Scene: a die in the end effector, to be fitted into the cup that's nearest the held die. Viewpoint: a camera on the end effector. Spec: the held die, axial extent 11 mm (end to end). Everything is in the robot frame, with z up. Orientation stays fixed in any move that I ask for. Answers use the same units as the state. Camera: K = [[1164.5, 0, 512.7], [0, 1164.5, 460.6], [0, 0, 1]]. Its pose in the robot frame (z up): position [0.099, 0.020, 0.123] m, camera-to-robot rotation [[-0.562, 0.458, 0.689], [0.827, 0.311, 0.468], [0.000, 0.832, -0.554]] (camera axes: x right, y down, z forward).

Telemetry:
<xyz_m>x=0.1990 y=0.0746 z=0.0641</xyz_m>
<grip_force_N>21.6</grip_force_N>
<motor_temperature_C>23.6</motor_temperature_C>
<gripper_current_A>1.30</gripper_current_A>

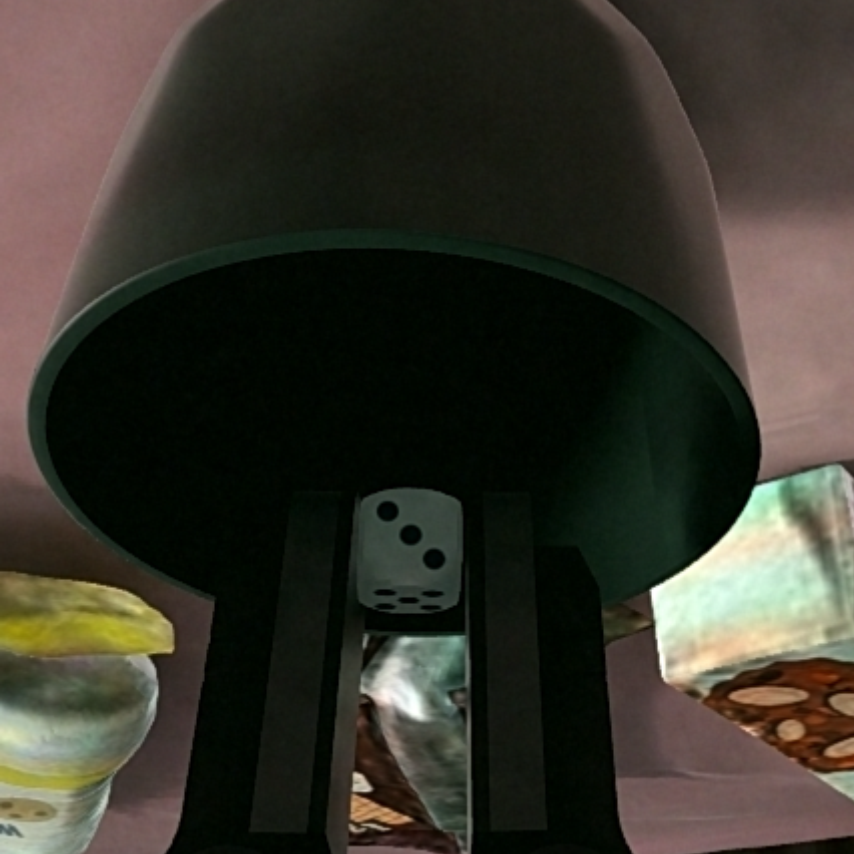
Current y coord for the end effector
0.0746

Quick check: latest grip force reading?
21.6 N

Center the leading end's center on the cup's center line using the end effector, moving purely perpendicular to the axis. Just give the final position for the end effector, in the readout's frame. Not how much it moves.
x=0.1988 y=0.0732 z=0.0641
